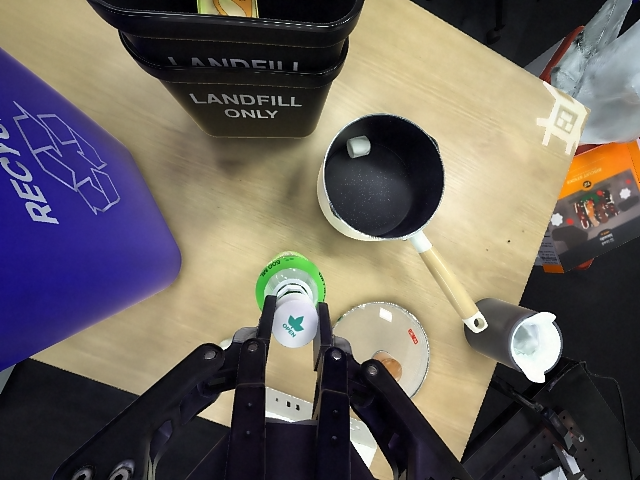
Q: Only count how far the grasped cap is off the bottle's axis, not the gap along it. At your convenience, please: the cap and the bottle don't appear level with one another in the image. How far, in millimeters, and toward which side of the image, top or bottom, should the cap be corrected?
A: Toward the top, 5.6 mm
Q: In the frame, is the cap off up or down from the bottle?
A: down
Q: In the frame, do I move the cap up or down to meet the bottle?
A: up
